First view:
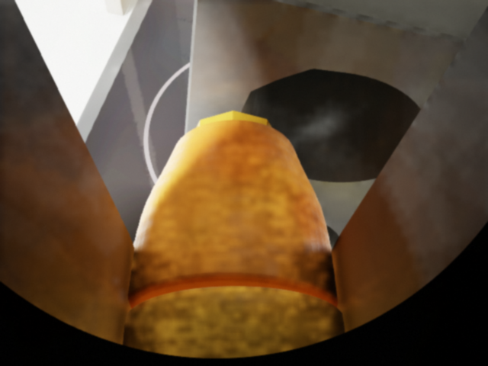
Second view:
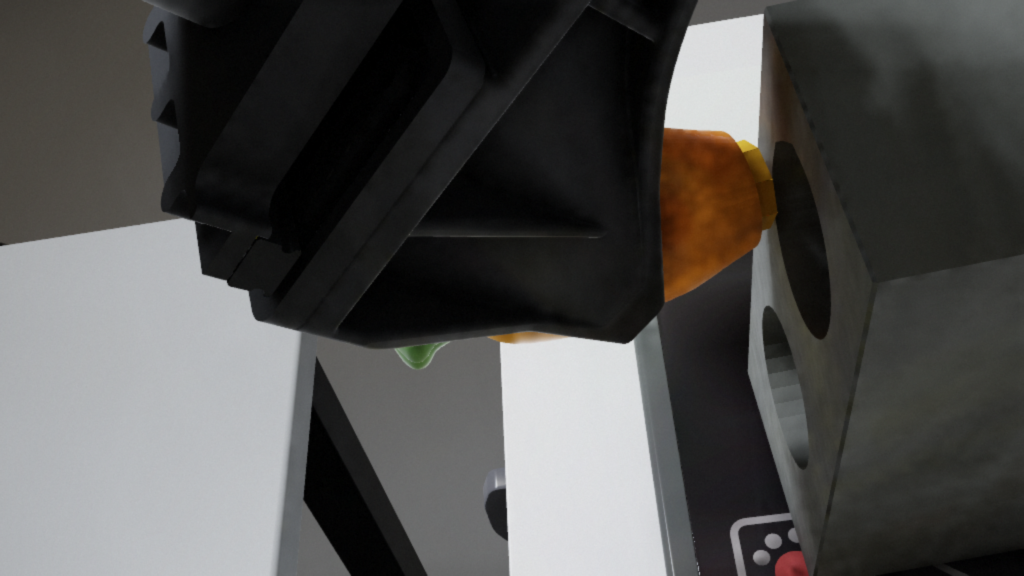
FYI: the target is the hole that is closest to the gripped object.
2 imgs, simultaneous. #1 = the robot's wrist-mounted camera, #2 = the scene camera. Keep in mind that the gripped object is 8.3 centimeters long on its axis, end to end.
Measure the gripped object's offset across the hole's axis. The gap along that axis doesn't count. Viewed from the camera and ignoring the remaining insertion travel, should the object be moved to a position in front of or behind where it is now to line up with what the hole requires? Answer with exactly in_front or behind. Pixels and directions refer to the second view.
in_front

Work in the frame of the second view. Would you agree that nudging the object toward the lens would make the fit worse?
No

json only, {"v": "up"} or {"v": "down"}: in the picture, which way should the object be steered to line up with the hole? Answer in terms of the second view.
{"v": "down"}

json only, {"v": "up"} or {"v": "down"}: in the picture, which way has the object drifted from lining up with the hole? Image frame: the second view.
{"v": "up"}

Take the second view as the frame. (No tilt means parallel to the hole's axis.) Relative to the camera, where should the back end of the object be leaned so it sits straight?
Away from the camera

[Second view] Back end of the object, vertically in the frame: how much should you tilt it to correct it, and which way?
4°, up
